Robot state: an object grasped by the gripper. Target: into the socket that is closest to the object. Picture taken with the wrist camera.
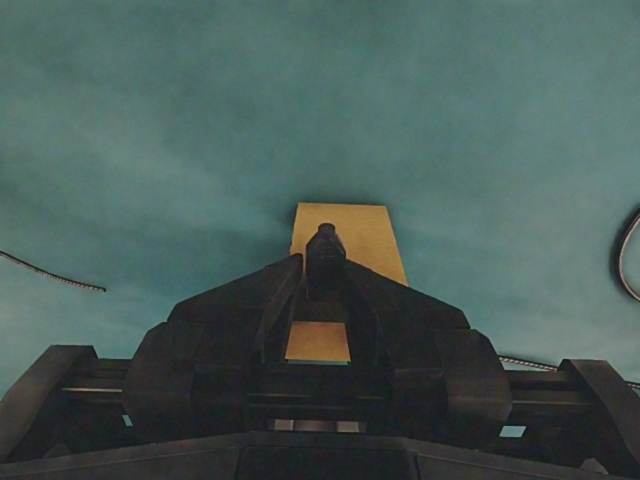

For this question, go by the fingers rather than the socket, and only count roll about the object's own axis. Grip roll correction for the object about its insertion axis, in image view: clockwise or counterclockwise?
clockwise
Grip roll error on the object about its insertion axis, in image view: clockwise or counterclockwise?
counterclockwise
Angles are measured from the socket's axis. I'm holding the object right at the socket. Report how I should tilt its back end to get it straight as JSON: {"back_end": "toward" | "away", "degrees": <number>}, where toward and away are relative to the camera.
{"back_end": "away", "degrees": 2}
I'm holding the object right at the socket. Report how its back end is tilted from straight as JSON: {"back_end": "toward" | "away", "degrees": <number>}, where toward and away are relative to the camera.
{"back_end": "toward", "degrees": 2}
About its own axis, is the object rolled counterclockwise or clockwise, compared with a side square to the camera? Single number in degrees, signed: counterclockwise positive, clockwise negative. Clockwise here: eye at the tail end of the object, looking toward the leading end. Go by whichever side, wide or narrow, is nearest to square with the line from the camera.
11
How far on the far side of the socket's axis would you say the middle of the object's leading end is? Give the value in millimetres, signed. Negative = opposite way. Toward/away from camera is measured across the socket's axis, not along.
0
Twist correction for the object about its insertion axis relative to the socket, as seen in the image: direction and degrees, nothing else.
clockwise 10°
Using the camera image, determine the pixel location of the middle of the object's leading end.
(324,285)
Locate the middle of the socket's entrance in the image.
(330,291)
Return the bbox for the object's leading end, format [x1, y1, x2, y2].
[305, 276, 343, 294]
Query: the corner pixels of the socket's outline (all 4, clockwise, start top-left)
(307,279), (352,281), (354,303), (305,301)
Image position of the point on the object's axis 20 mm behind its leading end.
(325,254)
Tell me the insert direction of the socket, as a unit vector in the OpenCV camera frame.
[-0.03, 0.82, 0.57]
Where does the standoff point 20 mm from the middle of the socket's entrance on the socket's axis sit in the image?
(332,260)
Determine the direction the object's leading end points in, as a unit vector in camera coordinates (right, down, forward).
[-0.03, 0.80, 0.60]
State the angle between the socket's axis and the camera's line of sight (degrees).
46 degrees
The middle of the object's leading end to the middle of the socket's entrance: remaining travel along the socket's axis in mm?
4 mm
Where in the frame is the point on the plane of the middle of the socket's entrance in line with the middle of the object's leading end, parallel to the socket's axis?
(323,290)
